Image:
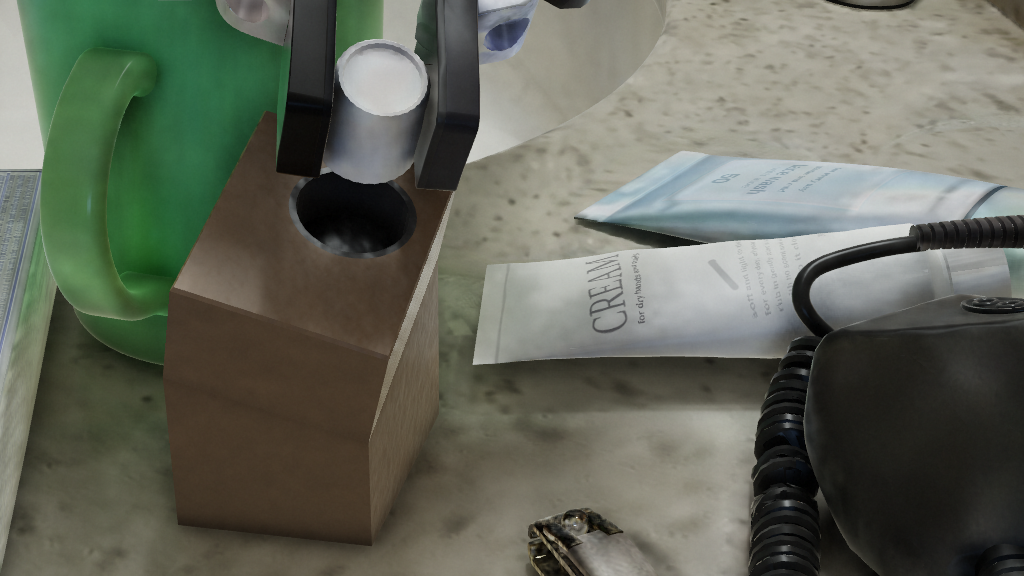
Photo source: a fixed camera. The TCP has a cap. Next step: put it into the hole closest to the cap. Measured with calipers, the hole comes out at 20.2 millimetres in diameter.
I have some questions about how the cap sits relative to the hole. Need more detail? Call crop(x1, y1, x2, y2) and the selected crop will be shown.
crop(160, 0, 510, 350)
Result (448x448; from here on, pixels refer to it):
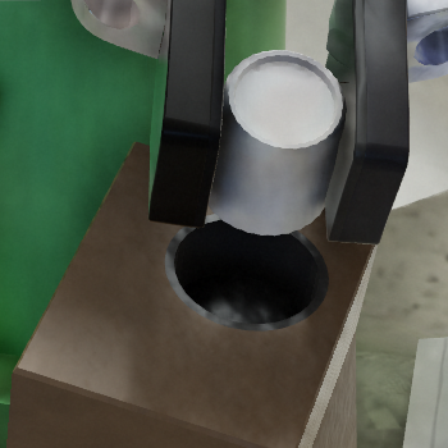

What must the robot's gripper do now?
Tilt the cap's rear end 2° left and 16° to the far side, pivoting on its leading end. Then guide it straight in.
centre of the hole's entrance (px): (247, 269)
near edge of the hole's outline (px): (236, 323)
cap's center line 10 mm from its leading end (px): (273, 138)
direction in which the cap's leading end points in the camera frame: [-0.22, 0.41, 0.88]
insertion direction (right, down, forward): [-0.21, 0.65, 0.74]
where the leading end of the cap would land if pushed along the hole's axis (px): (244, 270)
